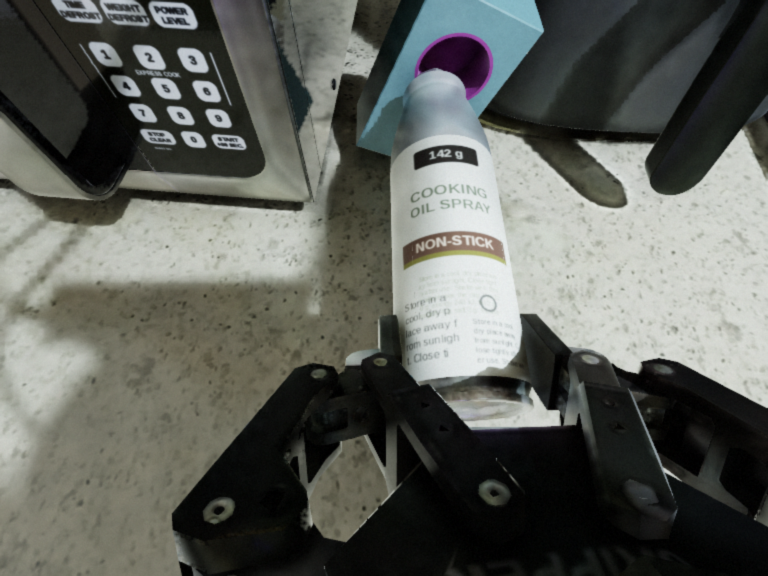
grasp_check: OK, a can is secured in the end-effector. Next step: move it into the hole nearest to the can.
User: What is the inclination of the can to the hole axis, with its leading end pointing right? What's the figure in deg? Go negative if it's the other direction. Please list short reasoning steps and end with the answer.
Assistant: Leading end at [432, 87]
50 mm back along its center line: [439, 150]
If it were straight, that would be at [439, 150]
The difference has a component of 0.3 px left
At about 1.9 px/mm, that's 0.3 / 1.9 = 0.2 mm
Its back end leans asin(0.2 / 50) = 0° that way
So: 0
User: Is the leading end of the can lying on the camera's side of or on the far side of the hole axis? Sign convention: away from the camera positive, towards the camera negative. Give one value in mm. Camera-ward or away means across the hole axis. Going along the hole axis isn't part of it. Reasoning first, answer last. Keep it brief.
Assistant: Leading end at [432, 87], hole at [453, 72]
Gap along the axis ≈ 2.8 mm
Pushed straight in, it lands at [432, 84]
Its miss has a component of 7.1 px away from the camera
Scale that way ≈ 1.53 px/mm
Offset = 7.1 / 1.53 = 4.6 mm
So: 4.6
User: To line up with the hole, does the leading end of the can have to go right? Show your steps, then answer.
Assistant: Leading end at [432, 87], hole at [453, 72]
Gap along the axis ≈ 2.8 mm
Pushed straight in, it lands at [432, 84]
Its miss has a component of 22.3 px left
Scale that way ≈ 1.75 px/mm
Offset = 22.3 / 1.75 = 12.7 mm
So: Yes
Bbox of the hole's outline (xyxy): [417, 36, 489, 102]
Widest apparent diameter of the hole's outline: 75 px
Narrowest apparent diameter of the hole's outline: 62 px
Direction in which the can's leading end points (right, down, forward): [-0.01, -0.90, 0.44]
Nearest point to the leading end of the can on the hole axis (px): [453, 75]
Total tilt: 0°
